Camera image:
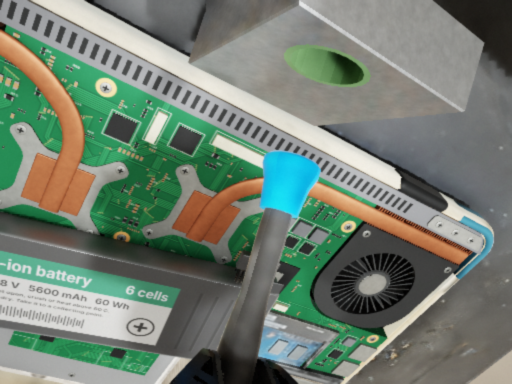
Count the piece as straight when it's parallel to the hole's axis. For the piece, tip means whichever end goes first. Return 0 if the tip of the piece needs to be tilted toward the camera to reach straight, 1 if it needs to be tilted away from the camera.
0
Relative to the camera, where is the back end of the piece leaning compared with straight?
Toward the camera
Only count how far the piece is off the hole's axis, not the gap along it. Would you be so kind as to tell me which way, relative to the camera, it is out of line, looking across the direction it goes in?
Away from the camera
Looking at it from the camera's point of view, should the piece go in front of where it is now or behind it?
front
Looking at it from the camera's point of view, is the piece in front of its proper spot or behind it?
behind
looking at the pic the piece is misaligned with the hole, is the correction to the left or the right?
to the right
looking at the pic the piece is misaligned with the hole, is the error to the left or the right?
to the left
